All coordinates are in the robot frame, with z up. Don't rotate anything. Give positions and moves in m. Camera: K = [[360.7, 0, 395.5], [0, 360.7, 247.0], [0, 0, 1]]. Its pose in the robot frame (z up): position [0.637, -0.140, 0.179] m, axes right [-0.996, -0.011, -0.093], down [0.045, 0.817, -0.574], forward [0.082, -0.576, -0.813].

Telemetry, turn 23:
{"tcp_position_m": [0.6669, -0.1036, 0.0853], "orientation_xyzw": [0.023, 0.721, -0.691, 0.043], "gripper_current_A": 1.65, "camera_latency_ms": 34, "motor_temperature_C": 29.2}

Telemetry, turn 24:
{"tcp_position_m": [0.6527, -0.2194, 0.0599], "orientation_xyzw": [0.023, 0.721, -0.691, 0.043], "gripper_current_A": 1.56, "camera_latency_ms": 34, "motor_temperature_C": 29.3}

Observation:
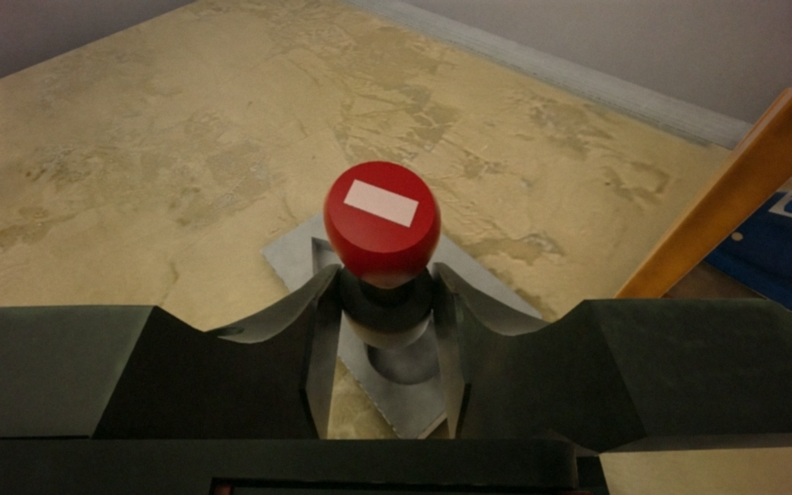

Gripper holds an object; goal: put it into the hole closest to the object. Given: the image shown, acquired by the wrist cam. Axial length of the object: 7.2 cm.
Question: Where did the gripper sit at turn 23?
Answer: [0.6669, -0.1036, 0.0853]

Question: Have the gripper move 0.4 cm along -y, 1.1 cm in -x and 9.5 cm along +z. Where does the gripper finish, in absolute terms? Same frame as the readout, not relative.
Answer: [0.6417, -0.2234, 0.1549]

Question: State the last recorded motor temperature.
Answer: 29.3 C
